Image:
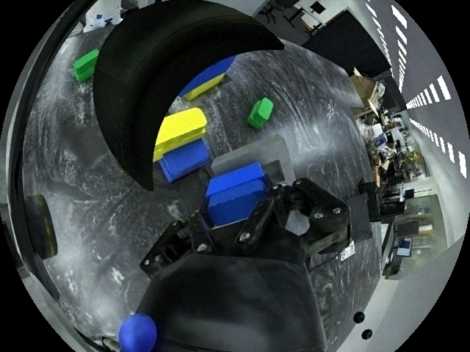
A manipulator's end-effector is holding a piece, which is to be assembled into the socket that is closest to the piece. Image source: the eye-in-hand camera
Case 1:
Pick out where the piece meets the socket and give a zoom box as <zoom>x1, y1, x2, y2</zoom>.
<zoom>150, 110, 300, 260</zoom>
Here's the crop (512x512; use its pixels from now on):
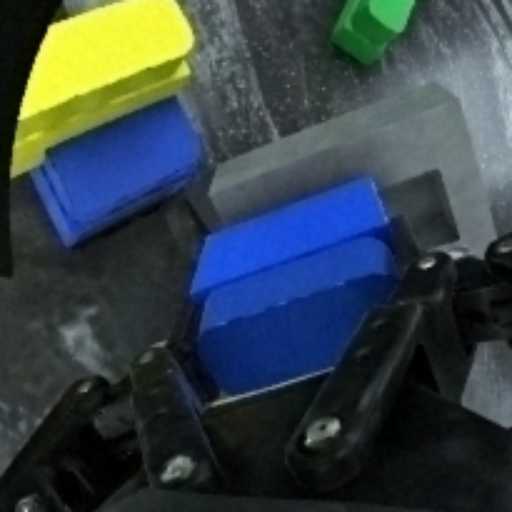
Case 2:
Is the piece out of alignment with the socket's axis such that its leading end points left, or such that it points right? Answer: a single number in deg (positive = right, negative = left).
+1
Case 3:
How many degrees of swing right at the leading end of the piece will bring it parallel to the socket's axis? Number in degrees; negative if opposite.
-1
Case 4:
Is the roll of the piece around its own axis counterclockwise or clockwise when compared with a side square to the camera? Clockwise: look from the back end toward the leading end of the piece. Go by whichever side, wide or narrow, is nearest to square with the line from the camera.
counterclockwise
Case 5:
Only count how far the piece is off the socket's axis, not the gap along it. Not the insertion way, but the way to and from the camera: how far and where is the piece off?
6.7 mm too close to the camera
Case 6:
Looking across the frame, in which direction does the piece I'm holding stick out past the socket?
To the left.
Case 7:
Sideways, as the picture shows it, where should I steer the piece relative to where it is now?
Further right
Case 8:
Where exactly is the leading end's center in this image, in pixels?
x=301, y=243
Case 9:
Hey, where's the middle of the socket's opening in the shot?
x=371, y=234
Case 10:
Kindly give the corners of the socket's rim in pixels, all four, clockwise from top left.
x=277, y=228, x=439, y=167, x=460, y=239, x=308, y=295
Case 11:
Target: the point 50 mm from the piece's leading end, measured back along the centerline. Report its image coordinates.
x=305, y=323
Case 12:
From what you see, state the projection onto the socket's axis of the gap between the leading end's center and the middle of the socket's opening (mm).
8.7 mm
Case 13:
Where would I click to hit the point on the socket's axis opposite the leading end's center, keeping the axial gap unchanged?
x=375, y=245
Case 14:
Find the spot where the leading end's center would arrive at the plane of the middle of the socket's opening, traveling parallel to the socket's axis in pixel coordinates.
x=300, y=232
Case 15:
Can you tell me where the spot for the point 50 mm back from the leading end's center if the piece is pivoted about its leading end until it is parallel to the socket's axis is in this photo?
x=308, y=324
